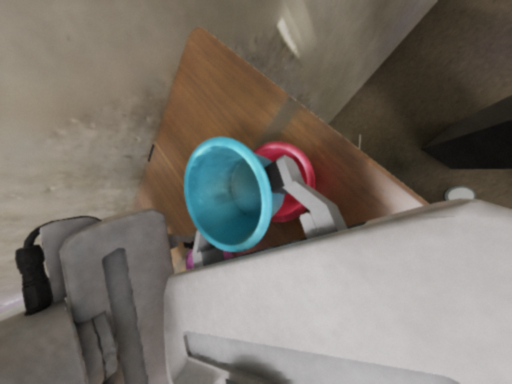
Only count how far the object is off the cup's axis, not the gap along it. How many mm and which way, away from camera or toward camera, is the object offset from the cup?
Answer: 13.6 mm away from the camera.
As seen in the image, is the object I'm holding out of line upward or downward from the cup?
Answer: downward
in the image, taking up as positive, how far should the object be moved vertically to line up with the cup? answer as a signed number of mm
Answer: +1.8 mm
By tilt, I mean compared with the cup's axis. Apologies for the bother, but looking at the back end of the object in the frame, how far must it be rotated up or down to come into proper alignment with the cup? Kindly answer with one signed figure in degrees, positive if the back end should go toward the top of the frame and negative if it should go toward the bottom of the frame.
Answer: +2°
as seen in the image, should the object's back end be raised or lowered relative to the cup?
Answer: it should be raised.
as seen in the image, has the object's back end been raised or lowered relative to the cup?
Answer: it's been lowered.
